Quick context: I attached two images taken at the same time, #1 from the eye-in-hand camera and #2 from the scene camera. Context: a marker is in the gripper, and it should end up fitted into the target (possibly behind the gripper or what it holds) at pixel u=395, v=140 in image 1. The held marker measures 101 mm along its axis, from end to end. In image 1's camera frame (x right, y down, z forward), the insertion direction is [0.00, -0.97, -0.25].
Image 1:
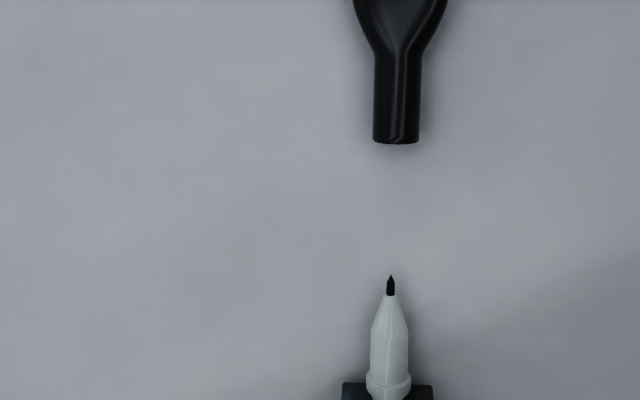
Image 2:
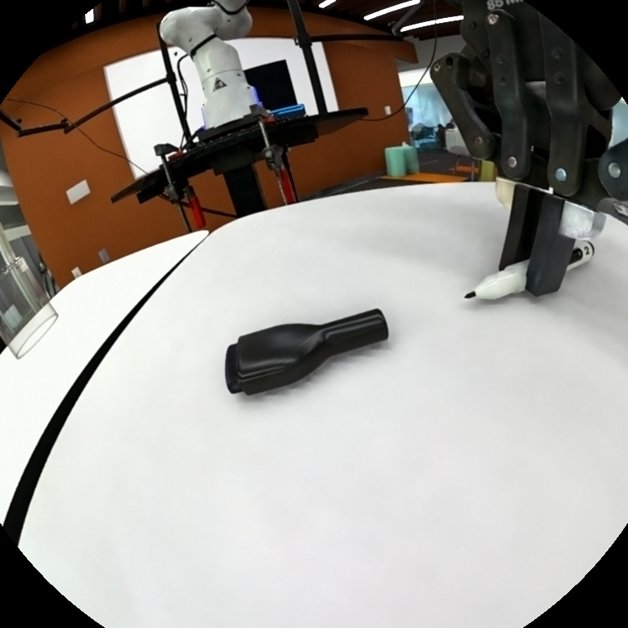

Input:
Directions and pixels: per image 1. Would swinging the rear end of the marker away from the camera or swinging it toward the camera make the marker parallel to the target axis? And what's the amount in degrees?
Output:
0 degrees
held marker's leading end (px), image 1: (390,273)
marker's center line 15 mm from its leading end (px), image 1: (389,334)
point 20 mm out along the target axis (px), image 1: (392,230)
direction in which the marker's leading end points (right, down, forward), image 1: [-0.01, -0.97, -0.24]
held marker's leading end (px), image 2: (463,297)
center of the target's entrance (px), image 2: (382,323)
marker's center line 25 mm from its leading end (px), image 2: (510,280)
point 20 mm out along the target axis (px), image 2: (438,305)
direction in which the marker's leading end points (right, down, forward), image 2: [-0.96, 0.29, -0.03]
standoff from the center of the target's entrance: 0.0304 m
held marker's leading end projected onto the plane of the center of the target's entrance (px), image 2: (382,324)
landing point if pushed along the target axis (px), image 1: (394,140)
